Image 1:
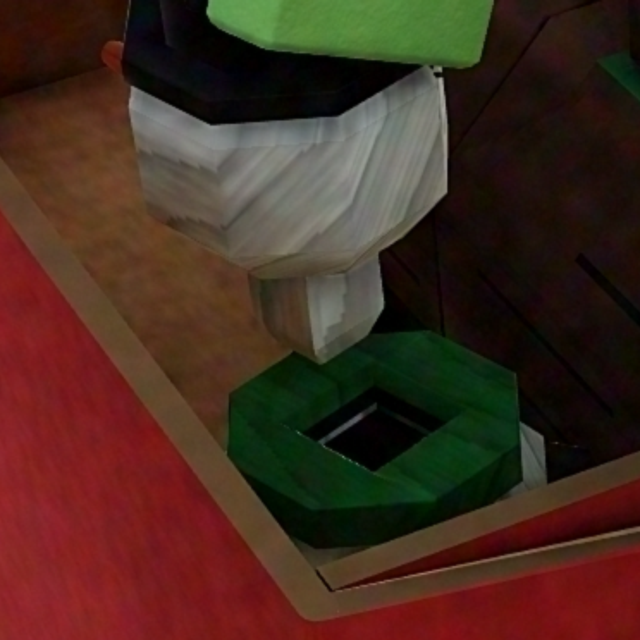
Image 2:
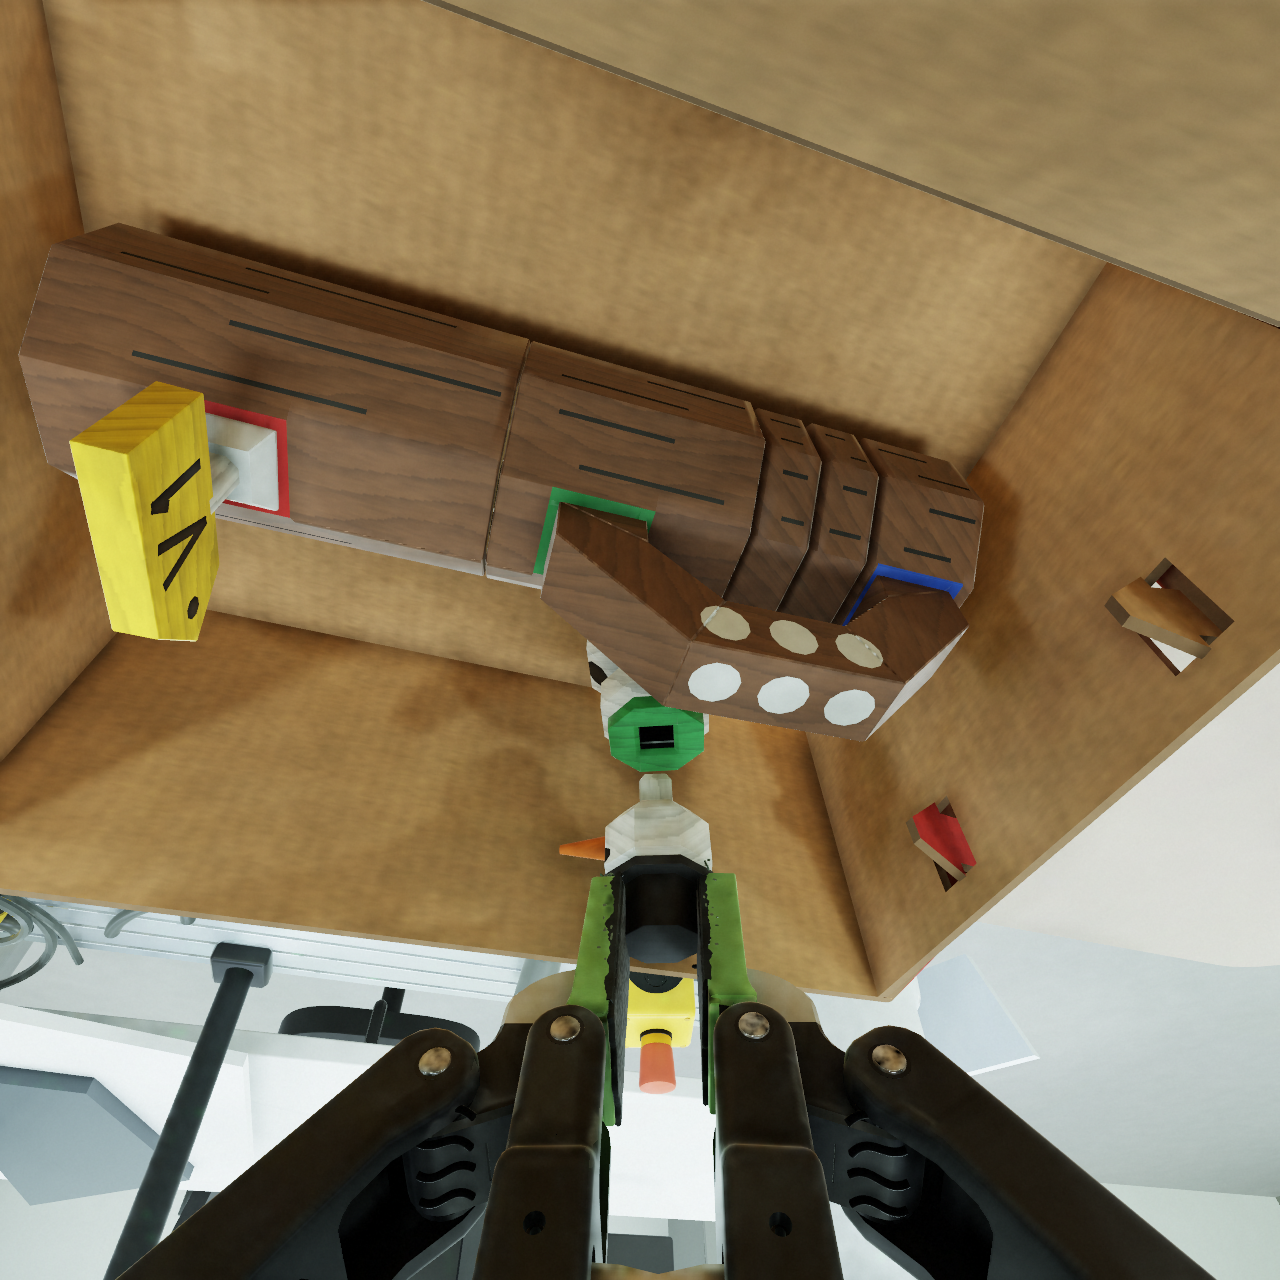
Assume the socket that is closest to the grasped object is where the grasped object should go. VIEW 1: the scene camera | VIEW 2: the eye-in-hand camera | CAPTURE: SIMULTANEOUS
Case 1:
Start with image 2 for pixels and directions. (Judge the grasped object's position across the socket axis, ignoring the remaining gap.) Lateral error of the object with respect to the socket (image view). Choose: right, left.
Left
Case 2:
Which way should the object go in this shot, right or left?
It should go right.
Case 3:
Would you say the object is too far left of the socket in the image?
Yes
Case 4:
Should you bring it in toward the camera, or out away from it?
In toward the camera
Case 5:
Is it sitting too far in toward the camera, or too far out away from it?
Too far out away from it
